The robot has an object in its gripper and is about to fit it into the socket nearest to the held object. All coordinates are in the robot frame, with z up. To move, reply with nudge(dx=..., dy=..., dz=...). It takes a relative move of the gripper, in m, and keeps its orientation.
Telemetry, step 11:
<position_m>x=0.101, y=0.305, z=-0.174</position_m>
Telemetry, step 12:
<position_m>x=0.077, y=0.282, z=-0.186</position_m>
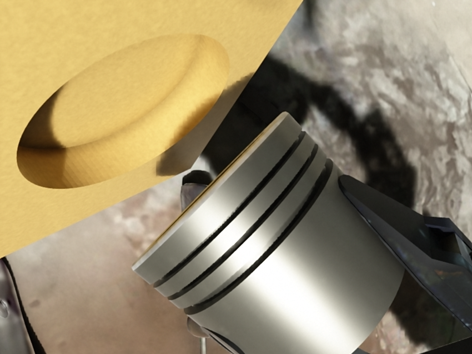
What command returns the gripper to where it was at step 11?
nudge(dx=0.024, dy=0.023, dz=0.012)
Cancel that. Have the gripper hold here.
nudge(dx=0.000, dy=0.000, dz=0.000)
